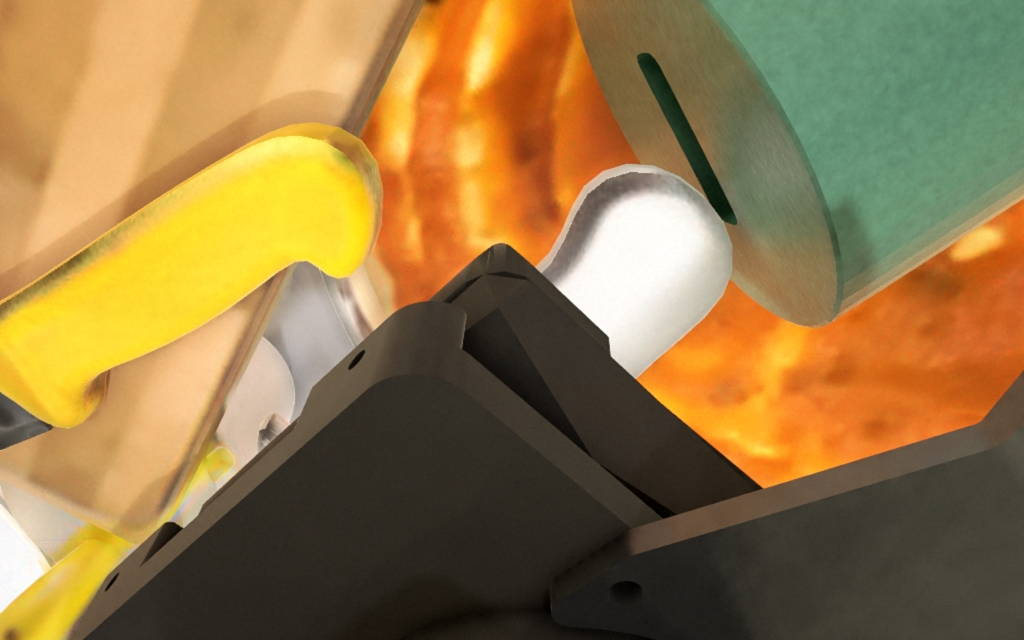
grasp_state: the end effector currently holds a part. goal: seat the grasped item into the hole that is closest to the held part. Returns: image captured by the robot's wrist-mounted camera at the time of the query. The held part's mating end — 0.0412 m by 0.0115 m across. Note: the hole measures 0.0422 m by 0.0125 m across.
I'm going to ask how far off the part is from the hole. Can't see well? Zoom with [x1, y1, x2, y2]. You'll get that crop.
[460, 20, 930, 490]
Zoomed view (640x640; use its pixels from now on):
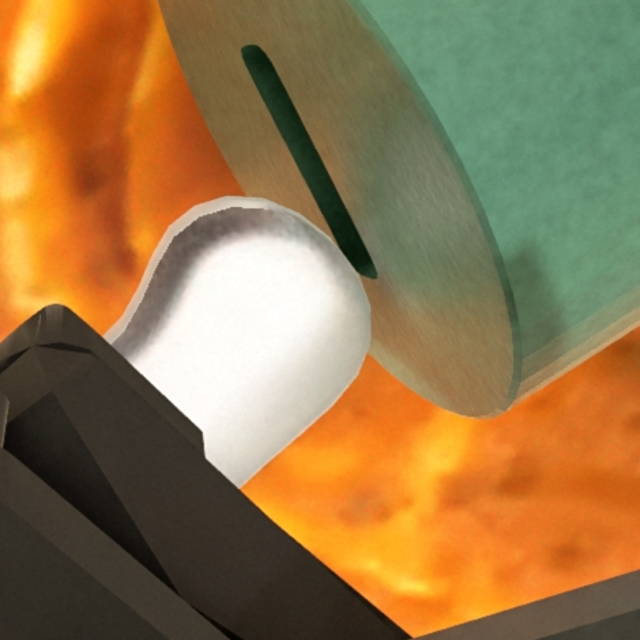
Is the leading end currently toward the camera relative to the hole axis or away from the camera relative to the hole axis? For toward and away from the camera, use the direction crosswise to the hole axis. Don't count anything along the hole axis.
Away
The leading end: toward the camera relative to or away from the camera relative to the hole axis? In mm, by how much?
Away, 1.7 mm
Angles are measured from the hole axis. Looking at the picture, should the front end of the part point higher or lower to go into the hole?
lower
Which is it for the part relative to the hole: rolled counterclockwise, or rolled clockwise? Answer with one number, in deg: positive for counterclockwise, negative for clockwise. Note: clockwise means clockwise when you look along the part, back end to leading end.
1
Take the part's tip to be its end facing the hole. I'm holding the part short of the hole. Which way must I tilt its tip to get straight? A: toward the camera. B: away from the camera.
B
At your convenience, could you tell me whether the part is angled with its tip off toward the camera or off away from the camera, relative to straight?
Toward
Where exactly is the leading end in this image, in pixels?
(339, 248)
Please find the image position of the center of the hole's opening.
(310, 166)
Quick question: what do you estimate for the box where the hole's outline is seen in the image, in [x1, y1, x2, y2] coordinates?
[241, 44, 377, 279]
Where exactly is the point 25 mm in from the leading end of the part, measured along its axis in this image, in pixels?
(217, 347)
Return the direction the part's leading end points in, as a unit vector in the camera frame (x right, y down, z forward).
[0.74, -0.62, -0.26]
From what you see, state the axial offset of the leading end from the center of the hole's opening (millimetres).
2.7 mm
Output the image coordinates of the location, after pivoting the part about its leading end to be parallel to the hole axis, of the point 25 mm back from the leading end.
(207, 334)
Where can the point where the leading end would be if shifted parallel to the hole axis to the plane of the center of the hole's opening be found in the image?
(353, 239)
